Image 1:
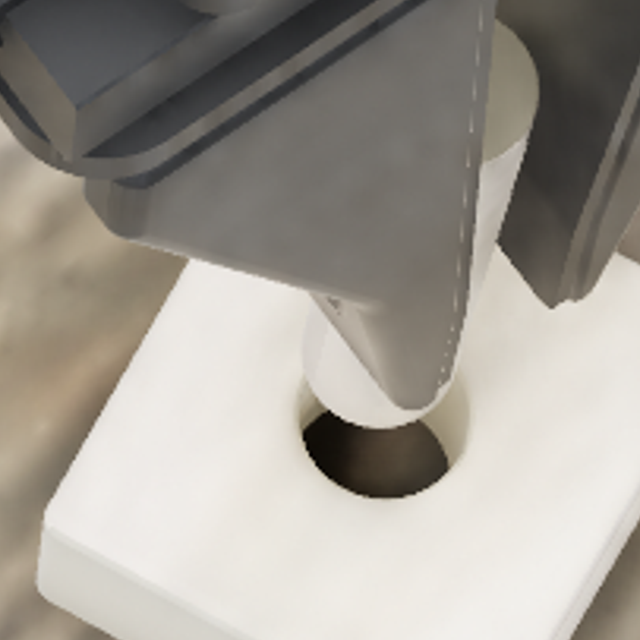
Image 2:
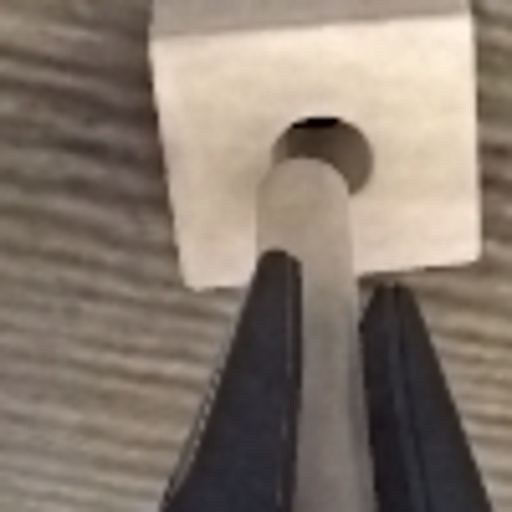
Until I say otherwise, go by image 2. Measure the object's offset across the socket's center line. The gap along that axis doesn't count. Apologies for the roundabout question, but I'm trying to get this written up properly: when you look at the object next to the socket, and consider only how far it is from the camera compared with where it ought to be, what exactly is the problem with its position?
It's too far from the camera

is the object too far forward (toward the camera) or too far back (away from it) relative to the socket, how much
too far back, 1.8 mm

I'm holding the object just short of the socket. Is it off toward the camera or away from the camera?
It's off away from the camera.

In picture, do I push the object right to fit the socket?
Yes
